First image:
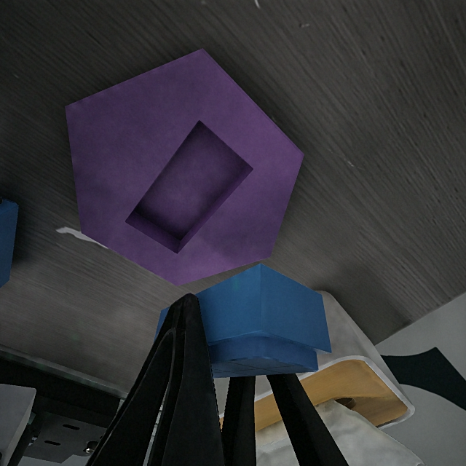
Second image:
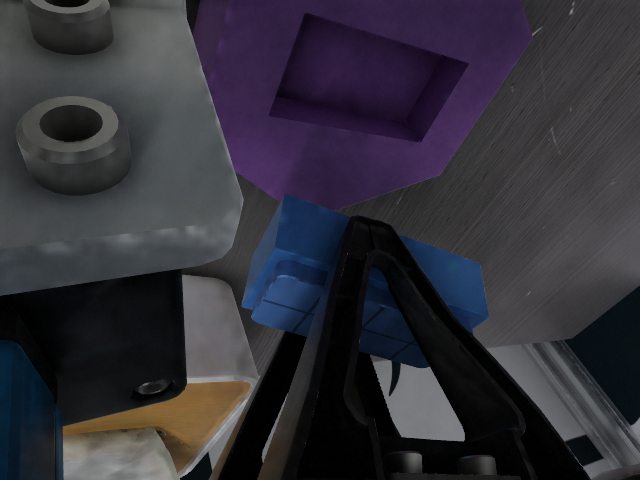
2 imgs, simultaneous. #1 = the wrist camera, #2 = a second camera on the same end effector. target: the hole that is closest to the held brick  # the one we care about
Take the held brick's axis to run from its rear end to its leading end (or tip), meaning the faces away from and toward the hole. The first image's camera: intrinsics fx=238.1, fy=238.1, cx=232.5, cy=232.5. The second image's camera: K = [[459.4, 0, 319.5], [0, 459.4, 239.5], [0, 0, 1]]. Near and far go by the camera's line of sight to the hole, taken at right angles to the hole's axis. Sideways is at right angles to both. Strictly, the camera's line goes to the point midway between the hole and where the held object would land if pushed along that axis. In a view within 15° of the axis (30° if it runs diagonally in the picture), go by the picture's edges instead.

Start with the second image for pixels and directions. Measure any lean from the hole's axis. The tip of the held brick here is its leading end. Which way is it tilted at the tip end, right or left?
right

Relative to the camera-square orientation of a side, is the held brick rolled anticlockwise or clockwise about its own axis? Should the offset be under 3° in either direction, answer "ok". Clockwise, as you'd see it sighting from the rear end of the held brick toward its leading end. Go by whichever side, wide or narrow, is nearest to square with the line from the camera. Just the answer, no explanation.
clockwise

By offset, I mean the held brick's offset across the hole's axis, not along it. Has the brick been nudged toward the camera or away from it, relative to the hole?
Away from it

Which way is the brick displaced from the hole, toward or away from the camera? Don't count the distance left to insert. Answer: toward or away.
away
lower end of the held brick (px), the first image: (231, 303)
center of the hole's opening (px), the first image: (186, 196)
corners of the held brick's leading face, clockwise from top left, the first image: (160, 310), (260, 262), (322, 294), (215, 325)
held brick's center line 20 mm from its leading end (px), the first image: (228, 357)
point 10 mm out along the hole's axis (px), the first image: (184, 203)
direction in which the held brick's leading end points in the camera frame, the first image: [0.06, -0.80, 0.60]
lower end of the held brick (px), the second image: (363, 259)
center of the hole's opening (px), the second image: (372, 88)
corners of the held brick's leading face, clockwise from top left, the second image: (285, 192), (480, 263), (423, 310), (252, 256)
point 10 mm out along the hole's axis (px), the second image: (385, 104)
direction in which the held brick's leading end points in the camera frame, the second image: [0.09, -0.76, 0.64]
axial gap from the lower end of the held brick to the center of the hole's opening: 47 mm
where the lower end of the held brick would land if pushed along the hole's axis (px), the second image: (314, 166)
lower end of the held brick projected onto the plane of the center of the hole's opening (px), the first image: (226, 242)

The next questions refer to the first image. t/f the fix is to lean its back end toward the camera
true

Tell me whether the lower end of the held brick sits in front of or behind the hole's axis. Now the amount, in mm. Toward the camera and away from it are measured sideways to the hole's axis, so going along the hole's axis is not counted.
behind, 27 mm

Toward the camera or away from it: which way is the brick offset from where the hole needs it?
Away
